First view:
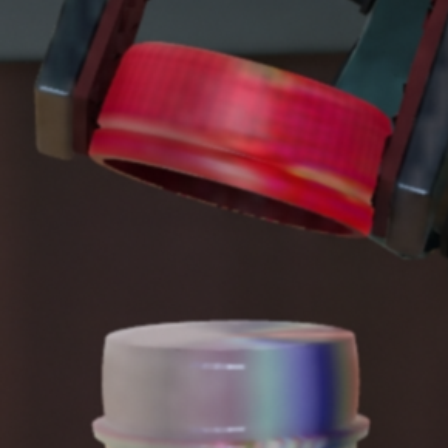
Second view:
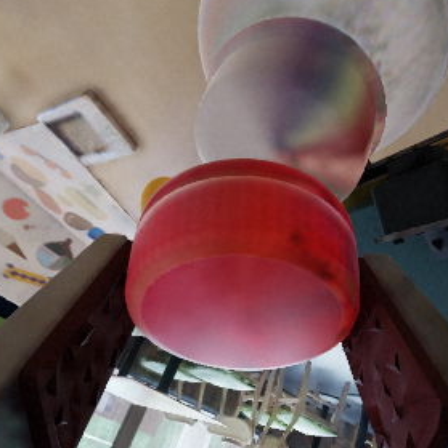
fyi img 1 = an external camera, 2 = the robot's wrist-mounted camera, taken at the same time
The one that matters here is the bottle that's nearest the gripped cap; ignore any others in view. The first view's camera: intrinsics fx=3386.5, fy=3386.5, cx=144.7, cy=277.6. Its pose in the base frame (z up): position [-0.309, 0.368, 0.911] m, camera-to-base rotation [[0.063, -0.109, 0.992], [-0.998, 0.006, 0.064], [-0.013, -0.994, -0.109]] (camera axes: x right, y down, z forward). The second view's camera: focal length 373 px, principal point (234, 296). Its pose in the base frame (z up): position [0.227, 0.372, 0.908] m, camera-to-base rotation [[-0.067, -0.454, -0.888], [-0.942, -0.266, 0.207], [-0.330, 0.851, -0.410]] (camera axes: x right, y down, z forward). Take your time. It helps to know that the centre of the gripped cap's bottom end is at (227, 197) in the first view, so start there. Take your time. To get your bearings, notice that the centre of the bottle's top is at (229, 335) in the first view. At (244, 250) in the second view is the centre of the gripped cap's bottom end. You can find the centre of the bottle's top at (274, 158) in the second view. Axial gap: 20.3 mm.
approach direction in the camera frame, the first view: [0.01, 0.99, 0.11]
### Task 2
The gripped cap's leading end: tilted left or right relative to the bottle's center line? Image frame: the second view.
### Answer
left
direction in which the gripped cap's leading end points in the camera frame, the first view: [-0.28, 0.96, -0.06]
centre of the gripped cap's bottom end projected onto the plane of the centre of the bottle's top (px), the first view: (229, 340)
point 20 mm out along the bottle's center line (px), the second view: (243, 233)
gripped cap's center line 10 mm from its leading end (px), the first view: (247, 129)
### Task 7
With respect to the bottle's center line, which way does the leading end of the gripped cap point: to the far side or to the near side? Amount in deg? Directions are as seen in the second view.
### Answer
15° to the far side
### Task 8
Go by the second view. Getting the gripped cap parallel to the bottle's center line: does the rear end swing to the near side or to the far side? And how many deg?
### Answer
15° to the far side
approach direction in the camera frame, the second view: [0.33, -0.85, 0.41]
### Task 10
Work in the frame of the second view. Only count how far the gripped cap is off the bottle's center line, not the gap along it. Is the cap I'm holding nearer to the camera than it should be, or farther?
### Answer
It's farther than it should be.
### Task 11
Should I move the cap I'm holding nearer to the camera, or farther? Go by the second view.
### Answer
I should move it nearer.
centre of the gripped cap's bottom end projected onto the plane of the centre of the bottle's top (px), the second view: (274, 176)
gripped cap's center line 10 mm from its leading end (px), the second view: (242, 290)
